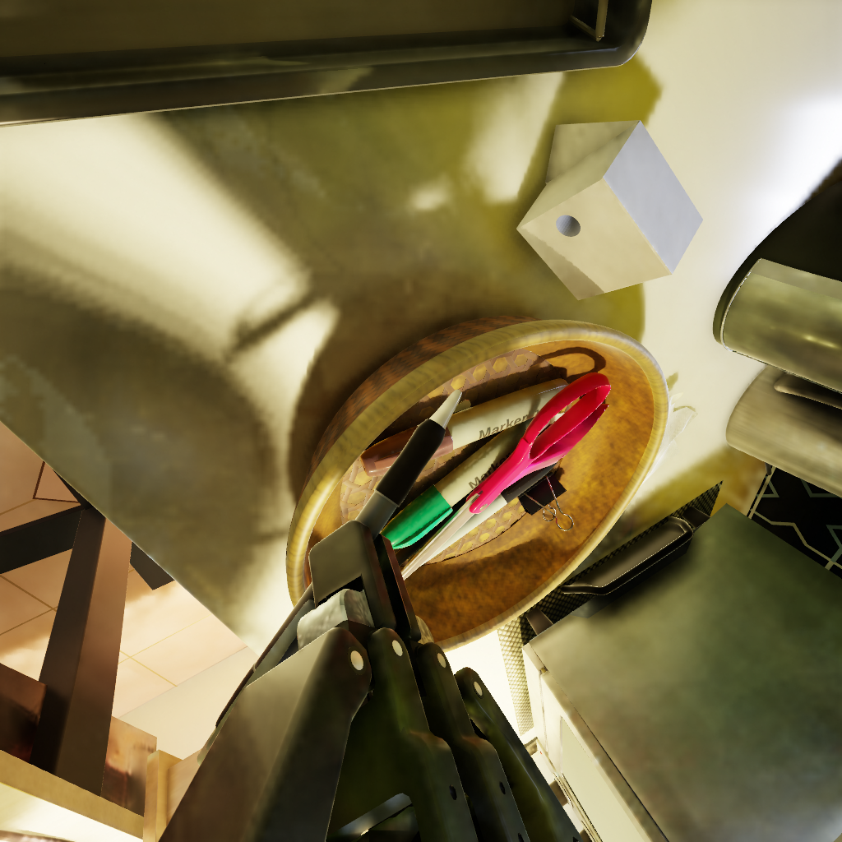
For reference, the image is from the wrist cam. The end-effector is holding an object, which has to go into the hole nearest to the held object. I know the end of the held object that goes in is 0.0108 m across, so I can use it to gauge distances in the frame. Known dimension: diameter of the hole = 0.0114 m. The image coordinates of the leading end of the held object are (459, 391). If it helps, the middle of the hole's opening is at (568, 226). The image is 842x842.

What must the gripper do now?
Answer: Move the object 6.1 mm farther from the camera. Then push it straight in.
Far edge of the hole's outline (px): (562, 234)
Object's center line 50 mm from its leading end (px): (383, 502)
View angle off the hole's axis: 48°
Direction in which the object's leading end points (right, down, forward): [0.56, -0.80, 0.21]
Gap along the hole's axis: 92.8 mm
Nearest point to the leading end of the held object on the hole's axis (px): (456, 395)
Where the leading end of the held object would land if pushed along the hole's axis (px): (574, 216)
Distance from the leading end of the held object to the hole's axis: 6.1 mm
